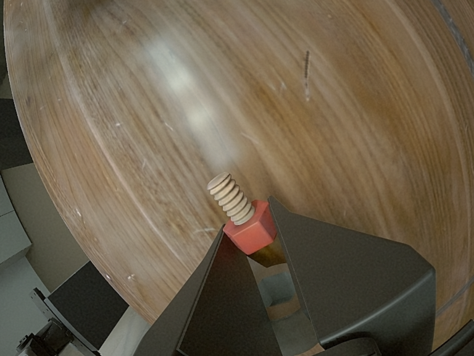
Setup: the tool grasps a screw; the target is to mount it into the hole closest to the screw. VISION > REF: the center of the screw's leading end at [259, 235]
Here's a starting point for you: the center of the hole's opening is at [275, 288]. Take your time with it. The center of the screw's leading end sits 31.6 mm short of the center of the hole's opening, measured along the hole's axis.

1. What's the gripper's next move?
Tilt the screw's tail end 13 deg to the right and 4 deg away from the viewer, pivoting on its leading end. Move the screw 3.1 mm to the left and 2.7 mm toward the viewer. Then guide it straight in.
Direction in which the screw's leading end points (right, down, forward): [0.57, 0.79, 0.24]
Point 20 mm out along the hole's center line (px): [262, 260]
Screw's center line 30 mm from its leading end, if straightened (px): [235, 176]
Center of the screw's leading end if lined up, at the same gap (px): [254, 240]
